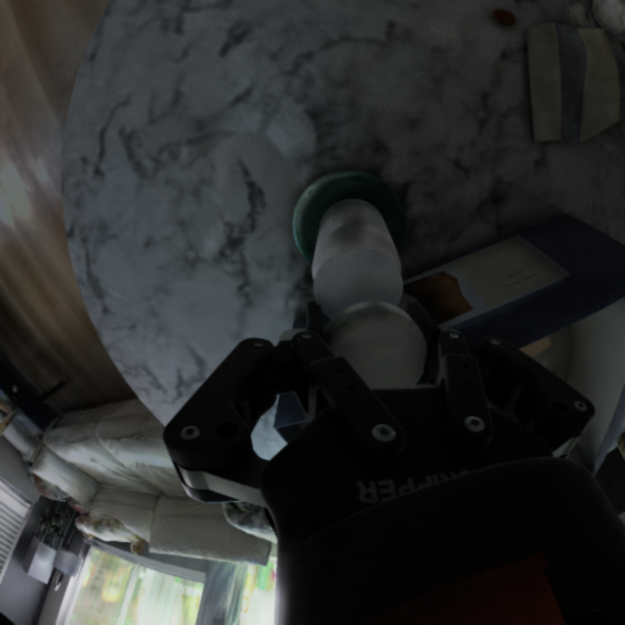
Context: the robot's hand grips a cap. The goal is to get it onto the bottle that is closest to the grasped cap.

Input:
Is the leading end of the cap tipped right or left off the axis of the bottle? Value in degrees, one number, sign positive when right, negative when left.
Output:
-8
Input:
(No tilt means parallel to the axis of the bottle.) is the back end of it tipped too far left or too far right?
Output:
right
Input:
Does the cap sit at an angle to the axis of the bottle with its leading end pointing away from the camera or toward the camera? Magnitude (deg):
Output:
Away, 12°
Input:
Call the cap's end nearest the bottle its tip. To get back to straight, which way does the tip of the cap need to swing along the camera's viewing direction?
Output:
Toward the camera
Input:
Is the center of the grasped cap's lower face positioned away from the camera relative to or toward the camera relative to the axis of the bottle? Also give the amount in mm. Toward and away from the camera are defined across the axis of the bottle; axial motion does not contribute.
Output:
Away, 23.8 mm
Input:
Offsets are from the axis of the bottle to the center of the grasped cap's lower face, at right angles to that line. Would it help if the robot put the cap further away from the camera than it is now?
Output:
No
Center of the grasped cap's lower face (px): (369, 349)
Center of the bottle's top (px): (358, 290)
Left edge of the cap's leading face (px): (318, 357)
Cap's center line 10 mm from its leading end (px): (374, 360)
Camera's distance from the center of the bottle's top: 15.1 cm
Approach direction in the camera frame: [0.08, -0.56, 0.83]
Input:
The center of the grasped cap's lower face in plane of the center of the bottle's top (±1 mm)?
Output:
No
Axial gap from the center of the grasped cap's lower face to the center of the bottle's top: 16.3 mm
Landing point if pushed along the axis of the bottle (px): (367, 329)
